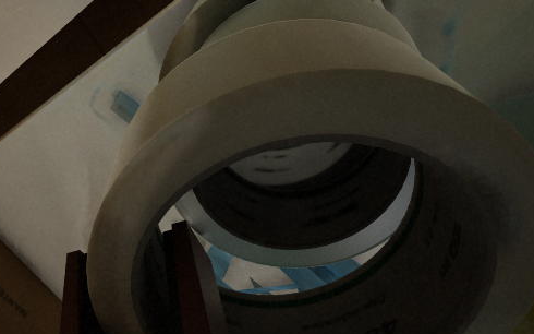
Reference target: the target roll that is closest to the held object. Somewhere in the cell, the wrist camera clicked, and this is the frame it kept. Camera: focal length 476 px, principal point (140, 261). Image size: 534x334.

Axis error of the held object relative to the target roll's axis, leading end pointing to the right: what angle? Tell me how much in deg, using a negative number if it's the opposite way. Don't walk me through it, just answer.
-8.6
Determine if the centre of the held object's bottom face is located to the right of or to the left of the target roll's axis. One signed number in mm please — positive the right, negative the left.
-3.9
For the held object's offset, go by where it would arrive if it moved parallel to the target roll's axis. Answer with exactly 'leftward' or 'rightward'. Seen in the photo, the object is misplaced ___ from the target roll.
leftward
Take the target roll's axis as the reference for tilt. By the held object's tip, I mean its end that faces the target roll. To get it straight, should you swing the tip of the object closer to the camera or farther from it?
closer
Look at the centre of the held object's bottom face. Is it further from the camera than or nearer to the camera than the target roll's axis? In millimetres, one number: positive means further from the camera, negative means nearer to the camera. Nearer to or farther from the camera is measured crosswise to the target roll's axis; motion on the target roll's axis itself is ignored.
-8.2
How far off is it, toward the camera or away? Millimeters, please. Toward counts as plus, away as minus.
+8.2 mm
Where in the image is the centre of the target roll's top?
(291, 167)
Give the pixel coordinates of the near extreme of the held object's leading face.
(284, 19)
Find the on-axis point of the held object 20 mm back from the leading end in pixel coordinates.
(286, 236)
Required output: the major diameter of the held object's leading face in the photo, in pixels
359
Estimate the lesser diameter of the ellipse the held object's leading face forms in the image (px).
295
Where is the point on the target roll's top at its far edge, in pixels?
(285, 269)
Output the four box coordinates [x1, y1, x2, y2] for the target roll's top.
[159, 20, 449, 269]
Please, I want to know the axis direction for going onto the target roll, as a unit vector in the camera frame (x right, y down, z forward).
[0.25, -0.64, 0.72]
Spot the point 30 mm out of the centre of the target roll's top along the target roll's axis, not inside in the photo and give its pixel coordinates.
(289, 211)
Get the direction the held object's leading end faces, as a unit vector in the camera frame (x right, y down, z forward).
[0.11, -0.61, 0.79]
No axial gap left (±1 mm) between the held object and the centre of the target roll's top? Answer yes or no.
No
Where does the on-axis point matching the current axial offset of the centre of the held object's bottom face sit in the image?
(289, 222)
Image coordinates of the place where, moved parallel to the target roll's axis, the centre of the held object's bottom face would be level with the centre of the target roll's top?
(281, 148)
